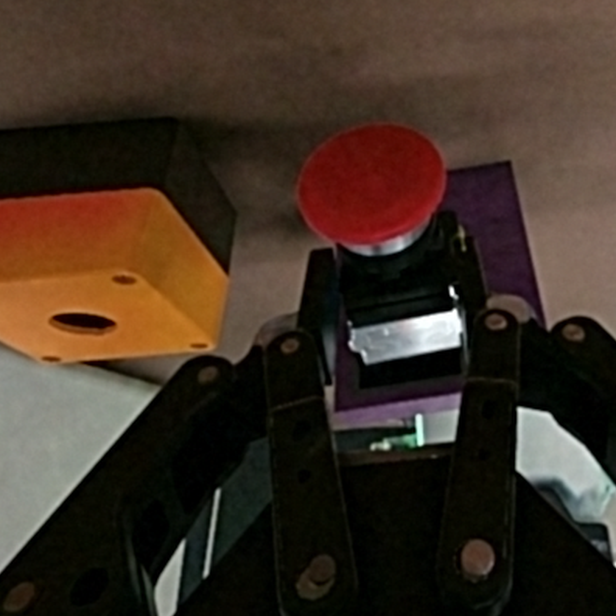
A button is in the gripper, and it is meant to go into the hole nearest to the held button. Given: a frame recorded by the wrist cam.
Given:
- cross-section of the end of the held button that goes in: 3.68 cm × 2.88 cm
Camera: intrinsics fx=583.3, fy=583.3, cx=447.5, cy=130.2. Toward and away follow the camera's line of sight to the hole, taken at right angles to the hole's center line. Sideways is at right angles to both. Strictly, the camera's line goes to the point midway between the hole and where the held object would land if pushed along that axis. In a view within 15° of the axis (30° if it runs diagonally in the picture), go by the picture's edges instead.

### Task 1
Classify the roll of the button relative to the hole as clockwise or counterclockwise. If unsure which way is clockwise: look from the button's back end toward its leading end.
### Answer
counterclockwise

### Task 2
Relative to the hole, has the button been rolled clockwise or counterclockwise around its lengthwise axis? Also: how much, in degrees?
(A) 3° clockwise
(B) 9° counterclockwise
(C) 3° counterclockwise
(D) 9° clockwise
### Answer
C

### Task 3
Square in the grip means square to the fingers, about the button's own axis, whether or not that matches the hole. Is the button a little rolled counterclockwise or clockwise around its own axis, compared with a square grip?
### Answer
counterclockwise

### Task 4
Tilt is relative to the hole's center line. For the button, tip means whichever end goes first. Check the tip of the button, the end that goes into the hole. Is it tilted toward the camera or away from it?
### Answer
Toward the camera

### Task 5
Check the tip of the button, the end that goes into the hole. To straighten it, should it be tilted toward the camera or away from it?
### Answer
Away from it

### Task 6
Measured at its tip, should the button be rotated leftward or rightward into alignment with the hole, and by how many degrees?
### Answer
Rightward, 7°

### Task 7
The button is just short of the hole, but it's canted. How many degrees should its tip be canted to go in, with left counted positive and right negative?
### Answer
-7°

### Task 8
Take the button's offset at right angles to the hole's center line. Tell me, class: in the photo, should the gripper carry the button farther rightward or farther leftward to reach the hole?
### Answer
It should carry it farther leftward.

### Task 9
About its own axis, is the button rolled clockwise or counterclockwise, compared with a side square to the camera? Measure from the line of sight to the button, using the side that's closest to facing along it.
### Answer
clockwise

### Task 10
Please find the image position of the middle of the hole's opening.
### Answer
[407, 340]

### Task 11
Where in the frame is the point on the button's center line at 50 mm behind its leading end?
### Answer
[387, 235]

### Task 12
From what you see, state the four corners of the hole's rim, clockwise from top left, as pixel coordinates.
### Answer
[357, 310], [452, 294], [461, 373], [359, 389]

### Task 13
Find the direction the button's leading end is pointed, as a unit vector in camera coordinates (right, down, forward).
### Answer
[0.09, 0.71, 0.70]

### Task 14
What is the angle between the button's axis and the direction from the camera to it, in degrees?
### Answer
29°

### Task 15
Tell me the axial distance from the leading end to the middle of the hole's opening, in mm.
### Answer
19.0 mm

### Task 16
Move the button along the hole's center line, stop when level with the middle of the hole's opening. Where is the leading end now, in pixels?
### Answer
[419, 336]

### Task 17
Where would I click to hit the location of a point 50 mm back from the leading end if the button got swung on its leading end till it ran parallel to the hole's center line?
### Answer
[376, 257]
